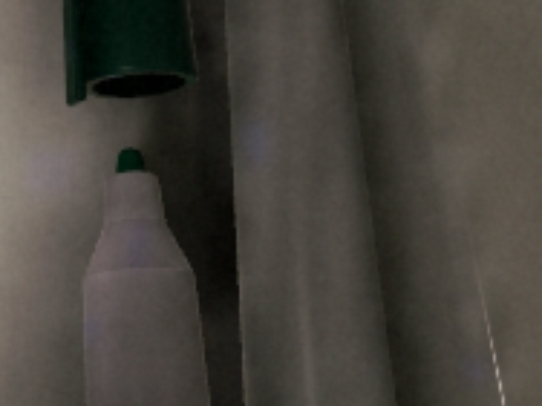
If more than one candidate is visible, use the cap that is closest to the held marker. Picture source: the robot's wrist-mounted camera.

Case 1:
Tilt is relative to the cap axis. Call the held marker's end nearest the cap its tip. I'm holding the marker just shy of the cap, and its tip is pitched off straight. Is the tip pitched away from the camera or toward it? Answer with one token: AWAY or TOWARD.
AWAY
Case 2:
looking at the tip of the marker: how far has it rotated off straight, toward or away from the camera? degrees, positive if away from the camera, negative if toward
+11°
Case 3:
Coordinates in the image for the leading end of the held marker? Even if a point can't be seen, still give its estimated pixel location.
[129, 149]
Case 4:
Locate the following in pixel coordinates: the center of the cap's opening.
[139, 85]
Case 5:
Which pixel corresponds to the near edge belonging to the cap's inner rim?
[138, 73]
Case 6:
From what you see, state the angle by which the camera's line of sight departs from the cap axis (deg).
77°
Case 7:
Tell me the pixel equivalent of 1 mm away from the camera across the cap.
1.6
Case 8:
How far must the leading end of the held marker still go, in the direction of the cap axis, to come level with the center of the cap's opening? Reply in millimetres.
9.2 mm
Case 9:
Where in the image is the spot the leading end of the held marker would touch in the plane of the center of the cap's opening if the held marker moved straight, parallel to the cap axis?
[124, 83]
